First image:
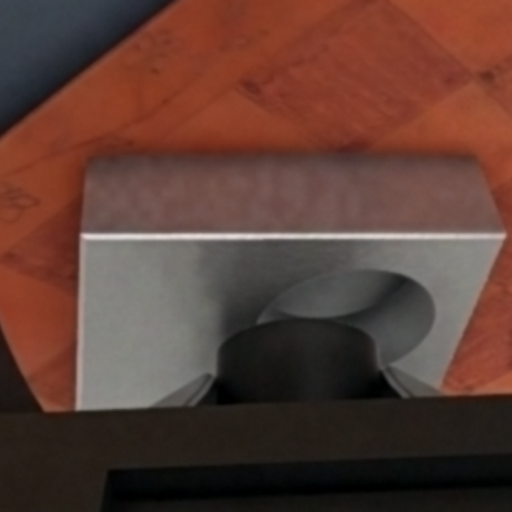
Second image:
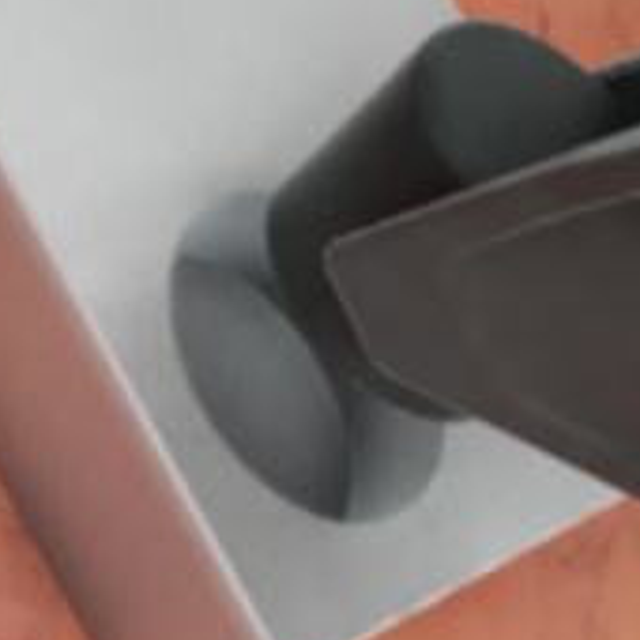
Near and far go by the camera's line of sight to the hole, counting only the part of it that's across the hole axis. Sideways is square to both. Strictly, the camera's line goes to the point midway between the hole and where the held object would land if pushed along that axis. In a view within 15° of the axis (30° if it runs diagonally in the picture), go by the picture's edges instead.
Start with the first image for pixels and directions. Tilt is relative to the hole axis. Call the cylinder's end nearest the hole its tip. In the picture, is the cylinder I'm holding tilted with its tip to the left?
No
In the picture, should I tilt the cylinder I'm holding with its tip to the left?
Yes
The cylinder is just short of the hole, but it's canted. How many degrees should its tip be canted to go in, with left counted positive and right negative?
+6°
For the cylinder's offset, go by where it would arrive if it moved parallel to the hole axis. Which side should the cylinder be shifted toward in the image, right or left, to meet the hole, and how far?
Right, 9 mm
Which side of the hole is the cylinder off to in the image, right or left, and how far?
Left, 9 mm
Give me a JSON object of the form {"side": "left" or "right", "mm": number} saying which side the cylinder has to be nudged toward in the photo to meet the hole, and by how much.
{"side": "right", "mm": 9}
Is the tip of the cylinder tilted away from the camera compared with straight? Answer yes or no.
no
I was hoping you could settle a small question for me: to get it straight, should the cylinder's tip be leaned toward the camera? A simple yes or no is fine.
No
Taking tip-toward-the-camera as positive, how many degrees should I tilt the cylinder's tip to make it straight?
-8 degrees
